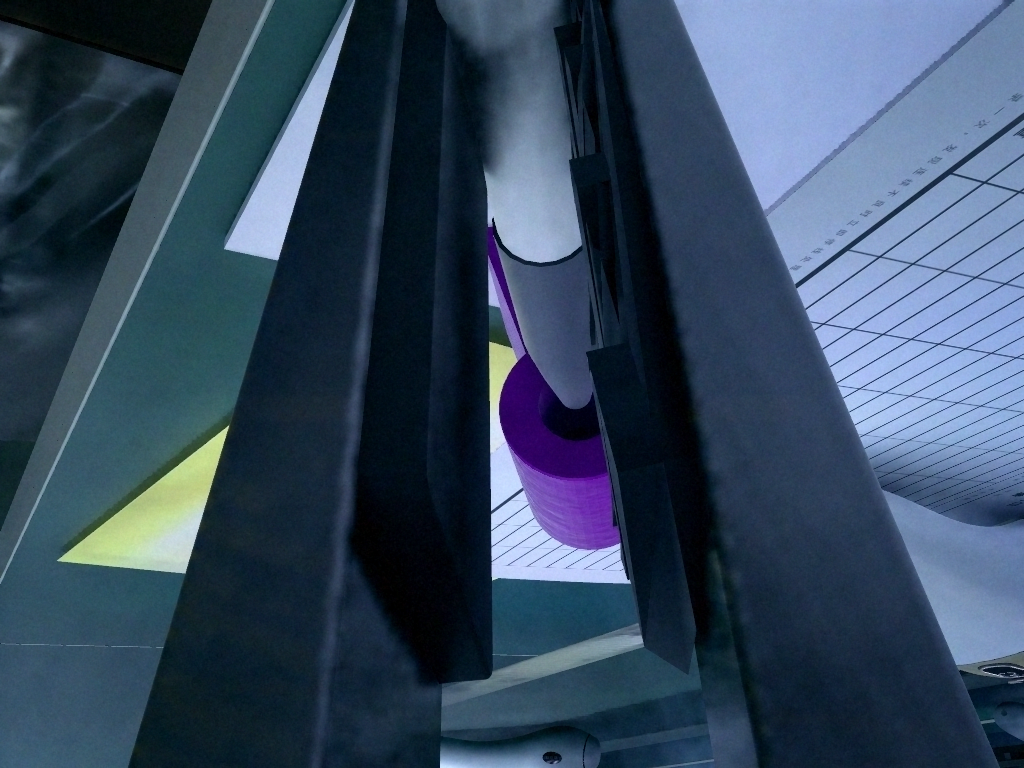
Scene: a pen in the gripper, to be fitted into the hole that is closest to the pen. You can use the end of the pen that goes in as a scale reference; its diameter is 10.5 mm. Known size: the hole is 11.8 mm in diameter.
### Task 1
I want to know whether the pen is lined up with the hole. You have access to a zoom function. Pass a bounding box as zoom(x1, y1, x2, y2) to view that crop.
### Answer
zoom(500, 280, 710, 490)
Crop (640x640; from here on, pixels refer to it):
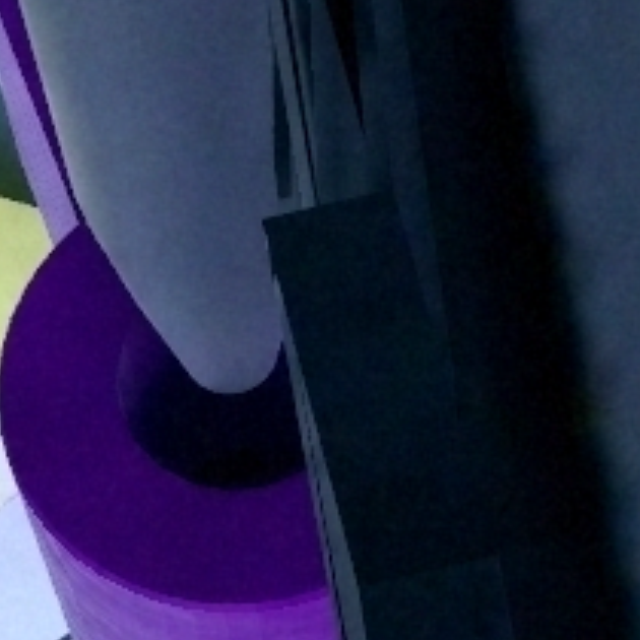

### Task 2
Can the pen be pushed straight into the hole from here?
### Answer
Yes. It's lined up and straight, so push it straight in.

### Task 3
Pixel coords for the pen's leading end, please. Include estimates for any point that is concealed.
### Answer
x=230, y=352

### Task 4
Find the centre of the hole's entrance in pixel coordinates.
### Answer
x=236, y=376

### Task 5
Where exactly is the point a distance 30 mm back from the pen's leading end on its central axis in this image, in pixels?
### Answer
x=180, y=73

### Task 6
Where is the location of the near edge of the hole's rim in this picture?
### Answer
x=253, y=489

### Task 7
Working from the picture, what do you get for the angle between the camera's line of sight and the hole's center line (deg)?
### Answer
23 deg

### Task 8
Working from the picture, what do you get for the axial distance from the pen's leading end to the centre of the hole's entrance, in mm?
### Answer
3 mm

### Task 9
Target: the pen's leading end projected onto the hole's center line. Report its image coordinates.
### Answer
x=232, y=355

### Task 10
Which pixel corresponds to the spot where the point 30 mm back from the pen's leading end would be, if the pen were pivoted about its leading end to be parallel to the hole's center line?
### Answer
x=183, y=54

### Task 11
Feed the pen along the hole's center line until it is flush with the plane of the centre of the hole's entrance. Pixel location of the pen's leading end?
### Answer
x=234, y=373
